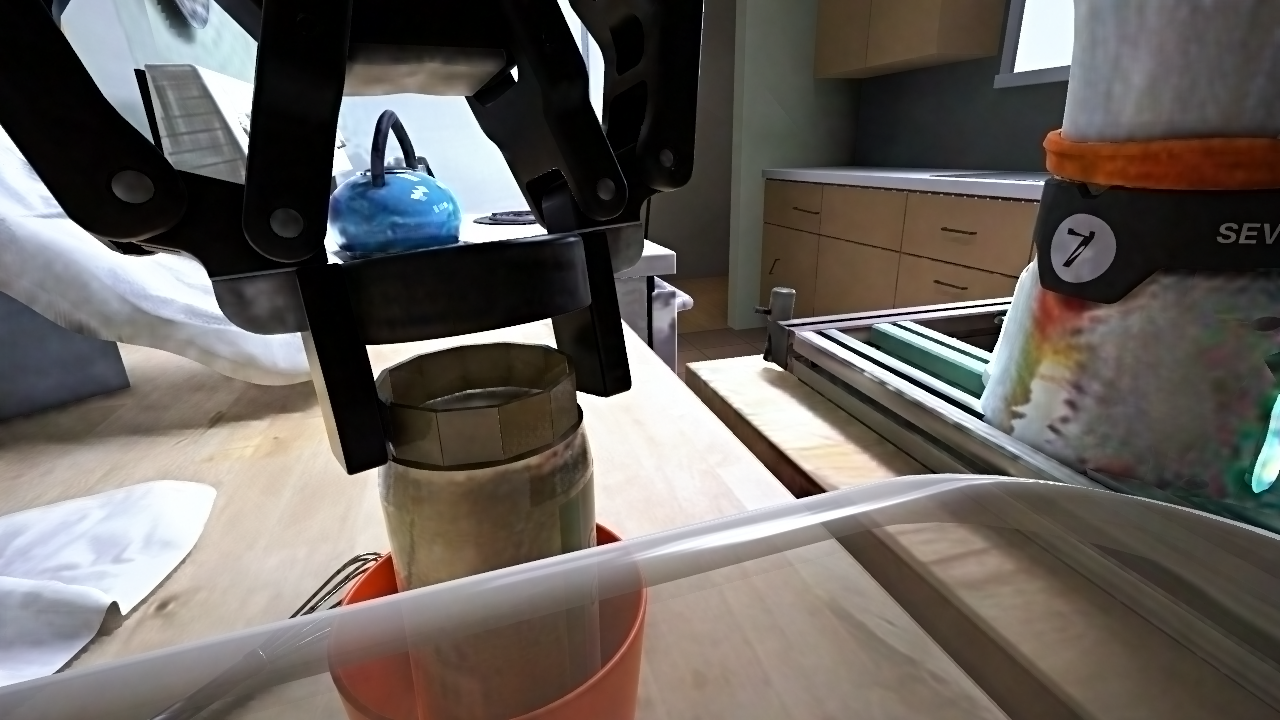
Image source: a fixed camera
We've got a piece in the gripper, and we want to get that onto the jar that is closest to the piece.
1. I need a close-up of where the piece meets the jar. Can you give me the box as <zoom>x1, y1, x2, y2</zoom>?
<zoom>280, 70, 730, 520</zoom>
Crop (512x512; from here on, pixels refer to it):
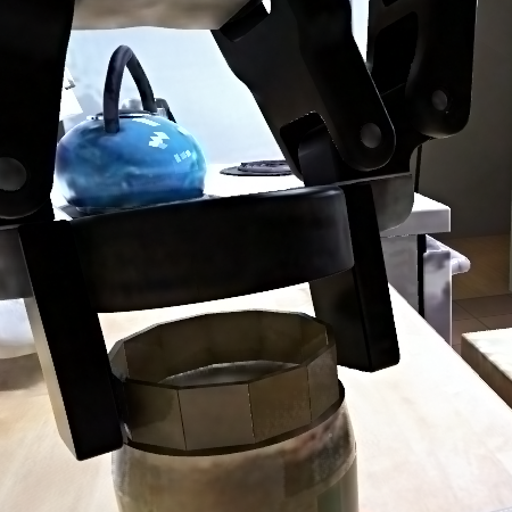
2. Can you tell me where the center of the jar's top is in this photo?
(224, 342)
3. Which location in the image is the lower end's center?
(223, 287)
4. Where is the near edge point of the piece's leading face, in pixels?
(224, 306)
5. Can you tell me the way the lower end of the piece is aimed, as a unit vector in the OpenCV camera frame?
[0.13, 0.97, 0.22]
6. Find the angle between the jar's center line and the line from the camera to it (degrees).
71°
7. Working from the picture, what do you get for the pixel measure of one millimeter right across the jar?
5.4
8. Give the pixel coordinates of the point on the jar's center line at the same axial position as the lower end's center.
(217, 284)
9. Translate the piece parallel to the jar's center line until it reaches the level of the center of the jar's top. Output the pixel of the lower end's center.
(230, 345)
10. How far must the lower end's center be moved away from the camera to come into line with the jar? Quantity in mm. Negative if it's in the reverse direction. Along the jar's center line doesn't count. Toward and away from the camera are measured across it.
+2.1
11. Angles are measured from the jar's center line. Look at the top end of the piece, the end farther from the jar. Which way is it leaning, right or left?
Left
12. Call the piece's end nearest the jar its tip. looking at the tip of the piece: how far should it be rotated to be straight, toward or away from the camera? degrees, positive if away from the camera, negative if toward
+8°
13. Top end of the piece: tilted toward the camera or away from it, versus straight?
Away
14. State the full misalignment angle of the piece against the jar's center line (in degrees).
9°
